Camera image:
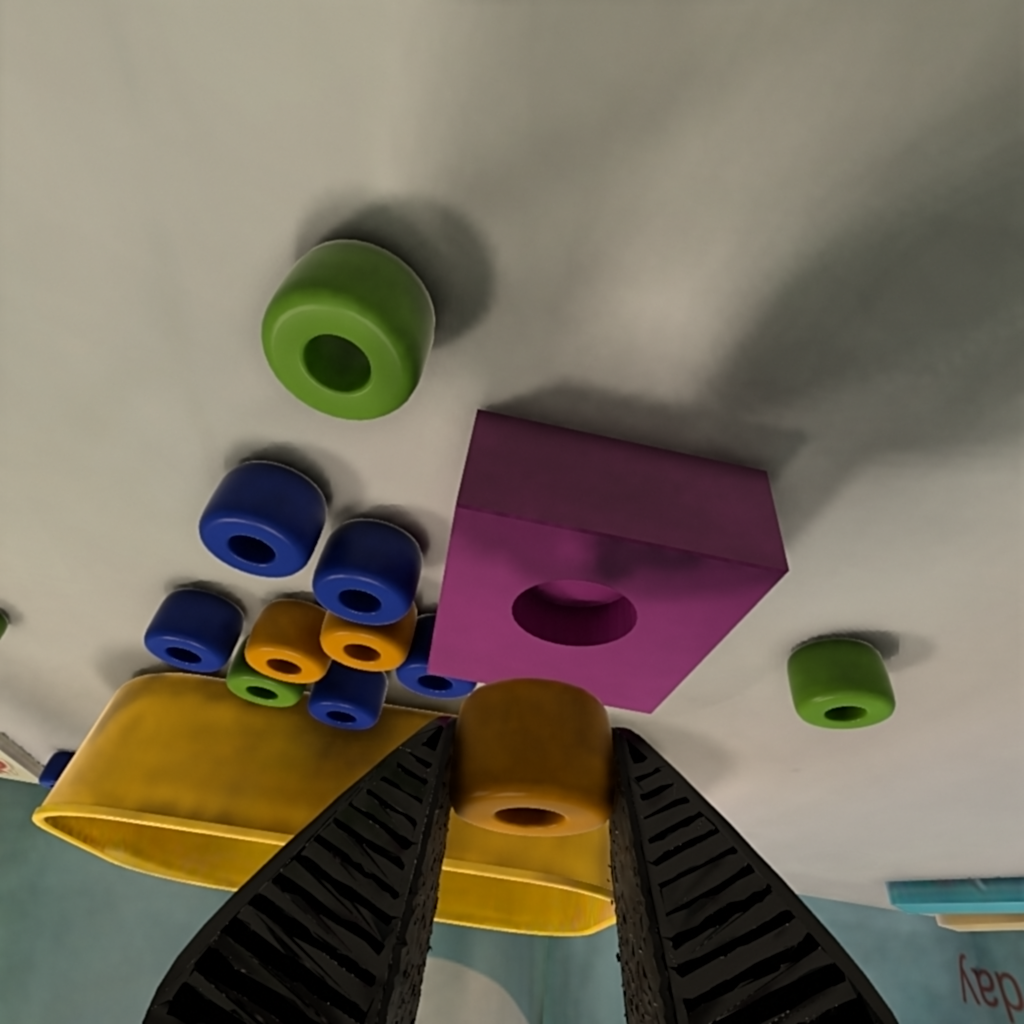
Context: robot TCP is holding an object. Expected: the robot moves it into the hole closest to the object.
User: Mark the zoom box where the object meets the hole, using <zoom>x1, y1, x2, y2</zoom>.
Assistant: <zoom>310, 450, 770, 910</zoom>
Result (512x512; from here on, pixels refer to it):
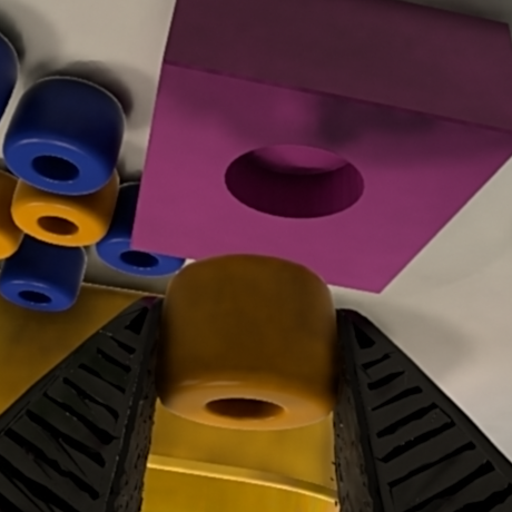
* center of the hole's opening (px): (293, 184)
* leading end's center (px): (249, 285)
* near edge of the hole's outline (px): (297, 145)
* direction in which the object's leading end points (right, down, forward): [0.06, -0.75, 0.65]
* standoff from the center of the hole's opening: 28.2 mm
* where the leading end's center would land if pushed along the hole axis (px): (262, 144)

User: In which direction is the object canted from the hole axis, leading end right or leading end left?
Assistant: left

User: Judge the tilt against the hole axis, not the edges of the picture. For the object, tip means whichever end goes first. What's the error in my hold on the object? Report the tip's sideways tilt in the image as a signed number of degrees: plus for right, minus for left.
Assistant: -3°

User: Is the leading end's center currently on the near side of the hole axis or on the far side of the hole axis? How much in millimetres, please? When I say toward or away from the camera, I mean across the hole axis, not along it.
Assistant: 13.8 mm to the near side
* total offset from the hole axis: 15.3 mm
